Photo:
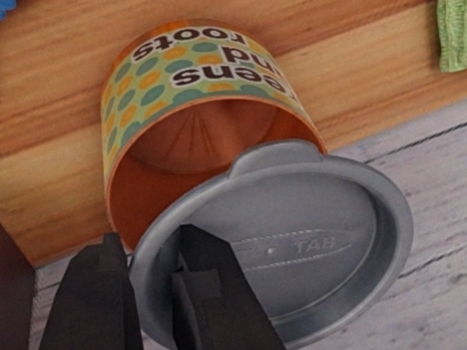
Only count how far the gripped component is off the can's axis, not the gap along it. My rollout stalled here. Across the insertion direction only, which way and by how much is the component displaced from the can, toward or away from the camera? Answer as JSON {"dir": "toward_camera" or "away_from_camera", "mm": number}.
{"dir": "toward_camera", "mm": 7}

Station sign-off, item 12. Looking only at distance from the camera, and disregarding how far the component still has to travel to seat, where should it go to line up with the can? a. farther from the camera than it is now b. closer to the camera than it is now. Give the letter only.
a

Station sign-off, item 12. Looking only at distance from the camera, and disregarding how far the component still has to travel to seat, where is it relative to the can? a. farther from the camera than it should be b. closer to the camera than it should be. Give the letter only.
b

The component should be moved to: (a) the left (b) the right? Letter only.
a

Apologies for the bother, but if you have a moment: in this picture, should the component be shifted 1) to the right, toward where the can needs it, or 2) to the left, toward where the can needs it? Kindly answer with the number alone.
2

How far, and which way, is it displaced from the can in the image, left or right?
7 mm right

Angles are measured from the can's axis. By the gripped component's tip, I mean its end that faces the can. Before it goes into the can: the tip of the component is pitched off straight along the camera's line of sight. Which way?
Toward the lens

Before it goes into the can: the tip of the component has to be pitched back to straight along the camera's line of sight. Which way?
Away from the lens
